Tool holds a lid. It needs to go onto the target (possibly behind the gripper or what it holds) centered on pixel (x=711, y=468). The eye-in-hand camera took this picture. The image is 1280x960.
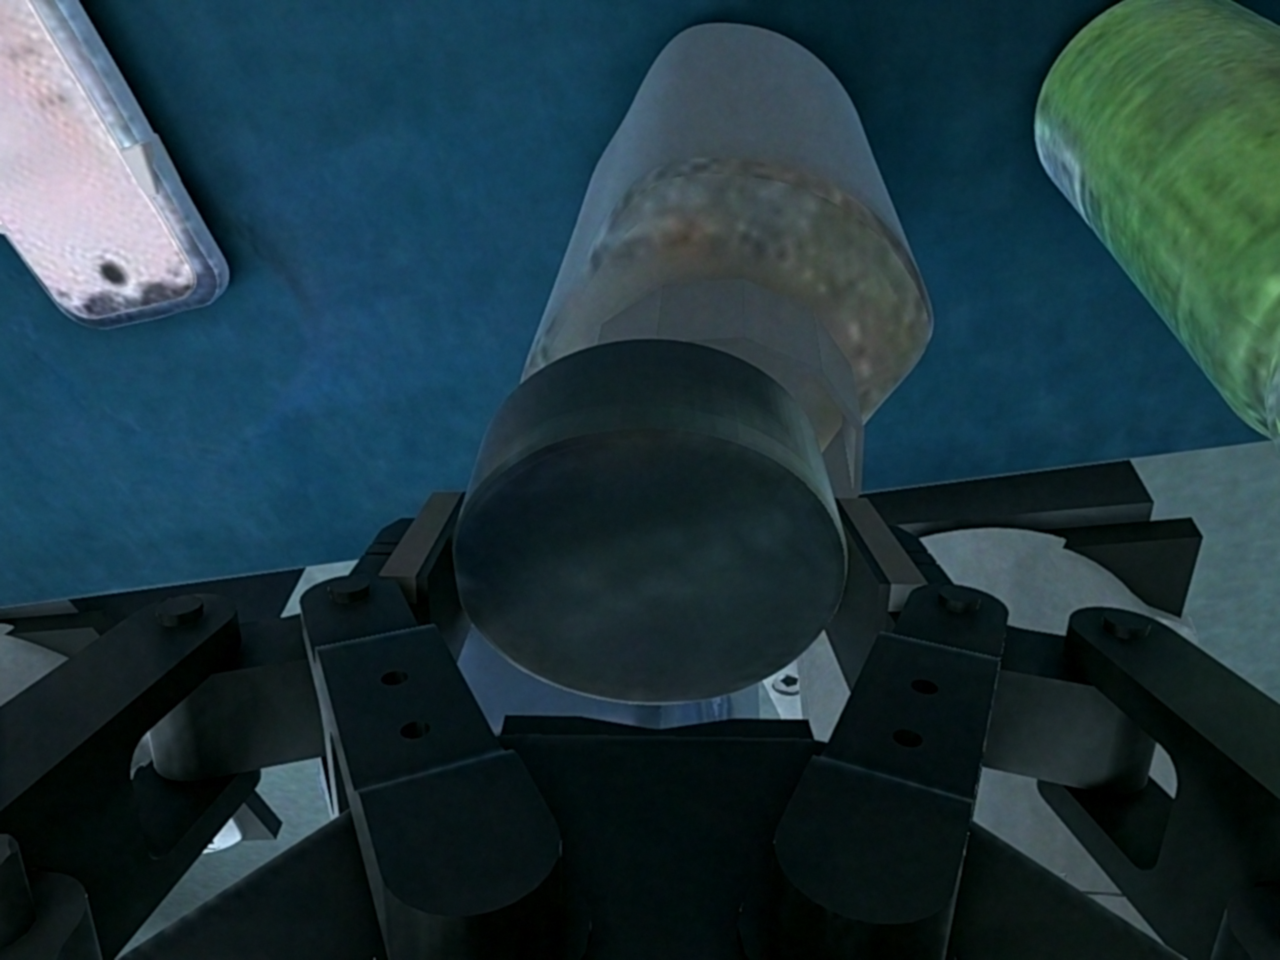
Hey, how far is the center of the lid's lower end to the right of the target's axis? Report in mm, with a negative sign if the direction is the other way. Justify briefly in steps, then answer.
Leading end at (650, 488), target at (711, 468)
Gap along the axis ≈ 6.0 mm
Pushed straight on, it lands at (652, 467)
Its miss has a component of 59.0 px left
Scale that way ≈ 5.5 px/mm
Offset = 59.0 / 5.5 = 10.7 mm
=> -10.7
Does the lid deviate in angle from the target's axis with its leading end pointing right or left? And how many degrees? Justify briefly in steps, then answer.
Leading end at (650, 488)
20 mm back along its center line: (650, 568)
If it were straight, that would be at (641, 569)
The difference has a component of 8.3 px right
At about 6.27 px/mm, that's 8.3 / 6.27 = 1.3 mm
Its tail end leans asin(1.3 / 20) = 4° that way, so its leading end points left
=> left, 4°
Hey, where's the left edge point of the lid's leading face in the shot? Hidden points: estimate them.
(477, 484)
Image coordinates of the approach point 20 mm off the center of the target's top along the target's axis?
(709, 544)
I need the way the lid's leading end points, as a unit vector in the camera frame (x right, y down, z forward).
[0.01, -0.63, 0.78]
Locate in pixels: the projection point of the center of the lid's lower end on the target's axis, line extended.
(711, 490)
